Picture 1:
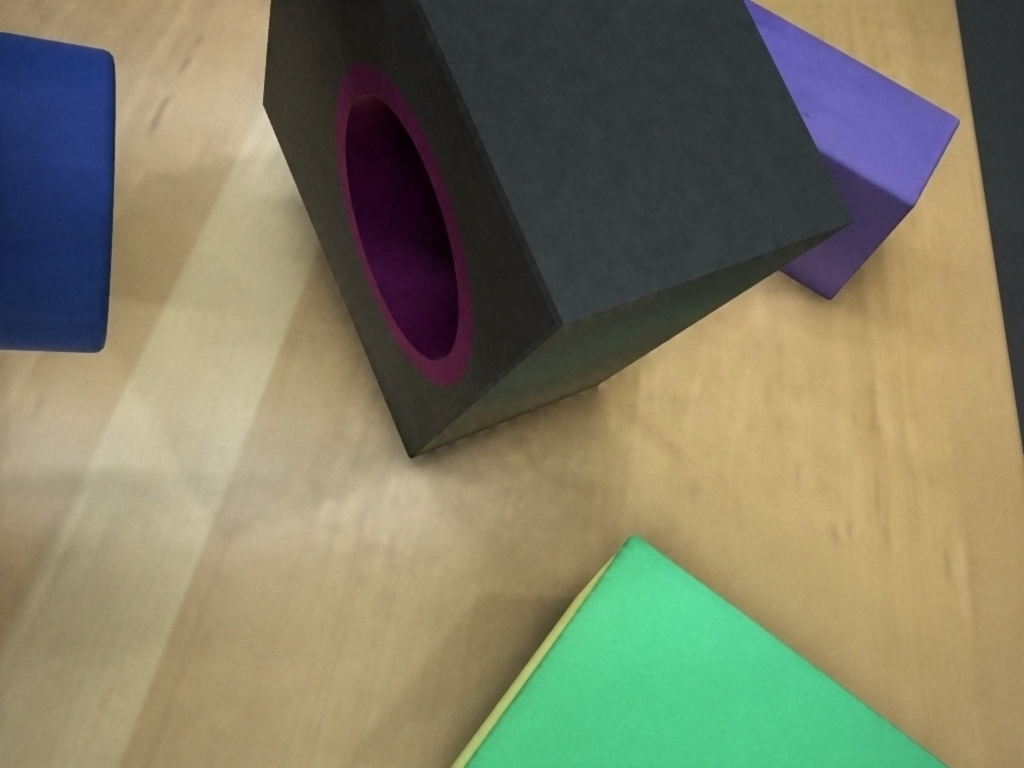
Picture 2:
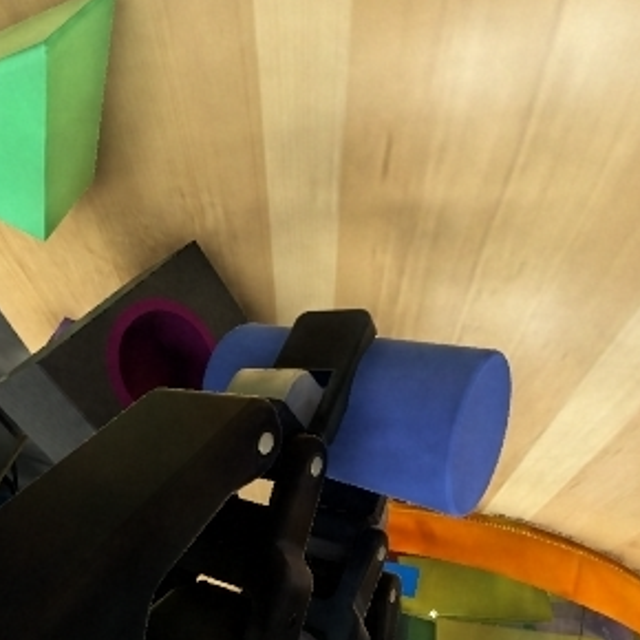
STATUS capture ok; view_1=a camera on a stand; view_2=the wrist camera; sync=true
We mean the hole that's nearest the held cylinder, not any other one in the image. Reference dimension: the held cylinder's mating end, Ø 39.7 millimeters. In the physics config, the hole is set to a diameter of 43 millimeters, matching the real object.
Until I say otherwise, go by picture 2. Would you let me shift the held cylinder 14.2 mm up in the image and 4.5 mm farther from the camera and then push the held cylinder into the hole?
Not yet. Tilt the held cylinder's rear end 21° up in the image, pivoting on its leading end. Then make that move, and push it straight in.
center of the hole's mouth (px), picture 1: (397, 233)
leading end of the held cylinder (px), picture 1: (109, 206)
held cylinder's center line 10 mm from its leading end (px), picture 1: (24, 197)
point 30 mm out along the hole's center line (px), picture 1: (212, 286)
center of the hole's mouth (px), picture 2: (170, 366)
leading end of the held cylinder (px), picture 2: (245, 385)
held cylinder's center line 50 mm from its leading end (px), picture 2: (386, 418)
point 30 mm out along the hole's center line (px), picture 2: (221, 347)
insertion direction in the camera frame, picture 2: [-0.71, 0.15, 0.69]
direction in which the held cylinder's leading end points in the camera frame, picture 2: [-0.77, -0.20, 0.61]
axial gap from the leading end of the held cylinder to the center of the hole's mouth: 39.8 mm
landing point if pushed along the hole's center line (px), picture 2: (173, 405)
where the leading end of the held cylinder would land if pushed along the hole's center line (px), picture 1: (381, 142)

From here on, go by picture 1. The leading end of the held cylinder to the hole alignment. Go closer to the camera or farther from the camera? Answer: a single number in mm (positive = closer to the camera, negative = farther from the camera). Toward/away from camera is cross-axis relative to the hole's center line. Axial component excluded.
-4.7

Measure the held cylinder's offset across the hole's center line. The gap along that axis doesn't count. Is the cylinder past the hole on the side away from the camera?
No
